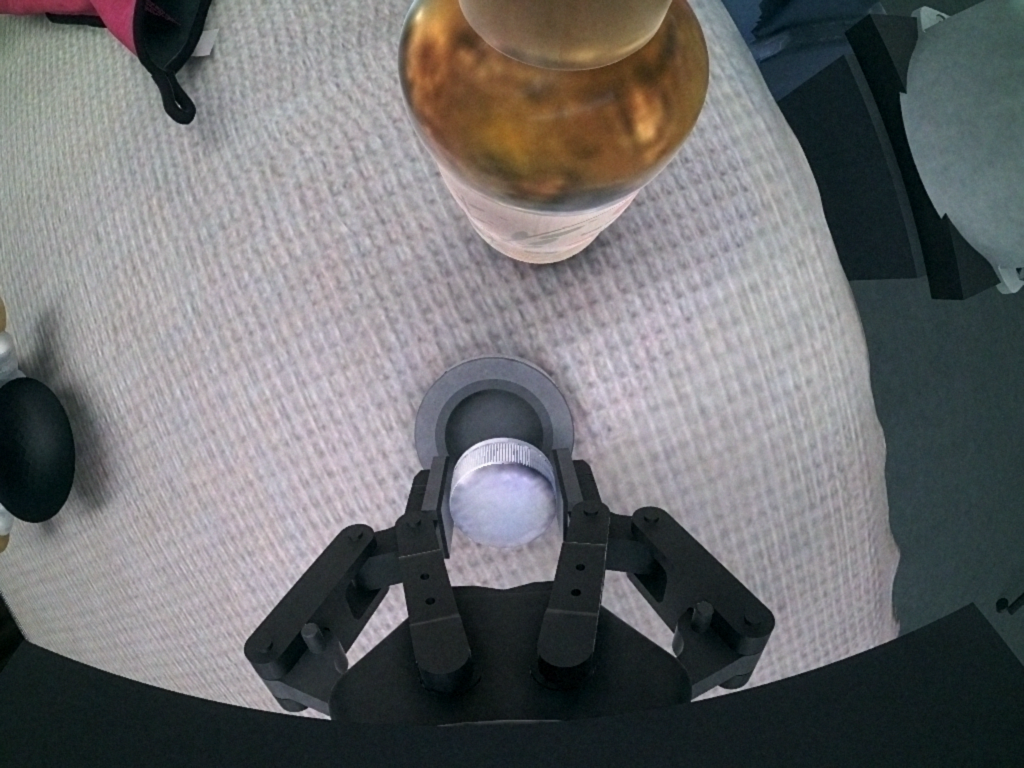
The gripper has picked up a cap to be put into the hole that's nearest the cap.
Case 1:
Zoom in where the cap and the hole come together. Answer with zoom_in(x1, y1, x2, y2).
zoom_in(380, 300, 670, 590)
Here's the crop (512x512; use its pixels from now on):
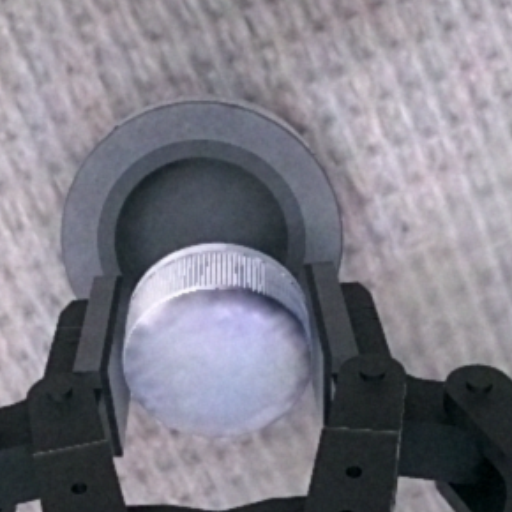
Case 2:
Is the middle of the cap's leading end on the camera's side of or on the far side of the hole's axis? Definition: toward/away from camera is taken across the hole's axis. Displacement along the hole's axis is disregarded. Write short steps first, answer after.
Leading end at (218, 321), hole at (201, 243)
Gap along the axis ≈ 19.9 mm
Pushed straight in, it lands at (219, 293)
Its miss has a component of 48.6 px away from the camera
Scale that way ≈ 3.95 px/mm
Offset = 48.6 / 3.95 = 12.3 mm
Answer: Far side
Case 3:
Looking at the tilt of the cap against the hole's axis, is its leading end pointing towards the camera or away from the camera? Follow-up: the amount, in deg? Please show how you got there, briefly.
Leading end at (218, 321)
10 mm back along its center line: (217, 347)
If it were straight, that would be at (217, 338)
The difference has a component of 9.8 px away from the camera
At about 4.37 px/mm, that's 9.8 / 4.37 = 2.2 mm
Its back end leans asin(2.2 / 10) = 13° that way, so its leading end points towards the camera
Answer: Towards, 13°
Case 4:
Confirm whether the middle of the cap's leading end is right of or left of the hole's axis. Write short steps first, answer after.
Leading end at (218, 321), hole at (201, 243)
Gap along the axis ≈ 19.9 mm
Pushed straight in, it lands at (219, 293)
Its miss has a component of 22.0 px right
Scale that way ≈ 4.14 px/mm
Offset = 22.0 / 4.14 = 5.3 mm
Answer: Right
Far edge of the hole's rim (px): (195, 324)
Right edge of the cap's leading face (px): (307, 326)
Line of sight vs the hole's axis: 15°
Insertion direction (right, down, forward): [0.00, -0.15, 0.99]
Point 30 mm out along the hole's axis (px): (196, 281)
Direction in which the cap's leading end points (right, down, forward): [-0.01, -0.37, 0.93]
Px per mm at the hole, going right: 4.2
